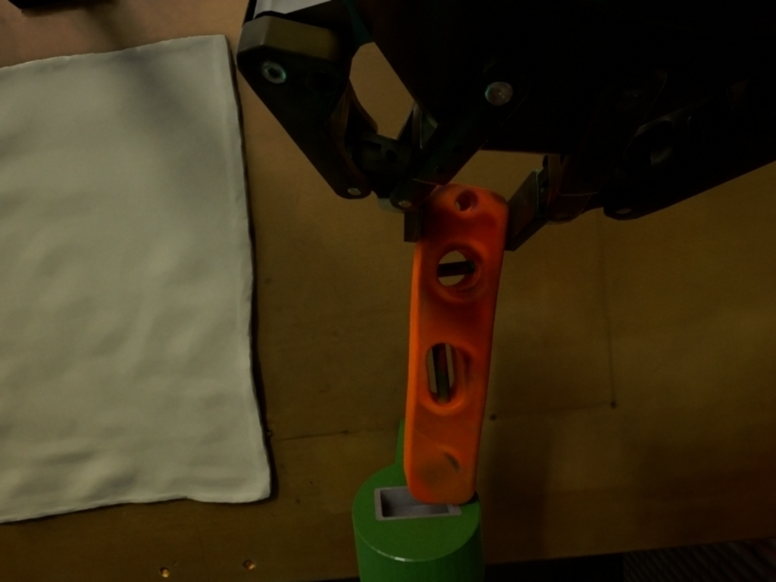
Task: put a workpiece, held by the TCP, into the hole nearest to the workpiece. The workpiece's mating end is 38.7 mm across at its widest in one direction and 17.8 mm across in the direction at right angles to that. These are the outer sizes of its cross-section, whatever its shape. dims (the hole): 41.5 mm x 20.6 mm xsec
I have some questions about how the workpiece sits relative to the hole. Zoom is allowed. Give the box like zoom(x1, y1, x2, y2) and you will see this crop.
zoom(230, 202, 610, 582)
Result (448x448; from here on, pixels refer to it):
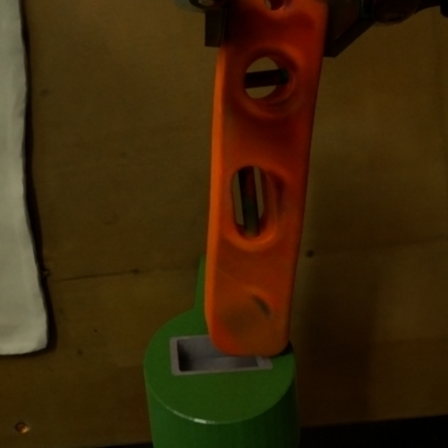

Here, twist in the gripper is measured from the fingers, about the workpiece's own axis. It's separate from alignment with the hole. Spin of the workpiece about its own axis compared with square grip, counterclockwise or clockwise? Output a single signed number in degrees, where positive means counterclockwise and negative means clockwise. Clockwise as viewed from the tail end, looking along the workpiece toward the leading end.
1

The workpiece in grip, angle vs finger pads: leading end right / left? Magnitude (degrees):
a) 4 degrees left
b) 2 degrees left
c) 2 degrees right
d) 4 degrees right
c

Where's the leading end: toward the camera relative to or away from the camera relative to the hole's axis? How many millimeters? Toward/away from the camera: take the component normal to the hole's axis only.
2.0 mm away

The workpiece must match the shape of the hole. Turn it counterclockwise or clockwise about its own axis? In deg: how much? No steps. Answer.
1 degree clockwise

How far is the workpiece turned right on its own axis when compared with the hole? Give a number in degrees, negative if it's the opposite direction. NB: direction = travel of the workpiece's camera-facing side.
1

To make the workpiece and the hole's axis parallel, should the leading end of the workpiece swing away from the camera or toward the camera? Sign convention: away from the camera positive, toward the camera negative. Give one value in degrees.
-2

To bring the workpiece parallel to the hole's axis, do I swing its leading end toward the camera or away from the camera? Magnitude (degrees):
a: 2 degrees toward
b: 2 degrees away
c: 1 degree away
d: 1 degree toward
a

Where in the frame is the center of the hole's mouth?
(218, 351)

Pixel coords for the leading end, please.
(243, 343)

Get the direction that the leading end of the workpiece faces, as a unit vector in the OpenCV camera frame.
[-0.05, 0.99, 0.17]

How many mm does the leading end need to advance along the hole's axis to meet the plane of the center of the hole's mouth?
2.2 mm

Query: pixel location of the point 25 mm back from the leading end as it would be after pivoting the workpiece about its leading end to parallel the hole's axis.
(239, 296)

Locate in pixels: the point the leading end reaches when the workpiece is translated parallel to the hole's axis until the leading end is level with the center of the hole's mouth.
(243, 347)

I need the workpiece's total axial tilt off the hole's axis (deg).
9
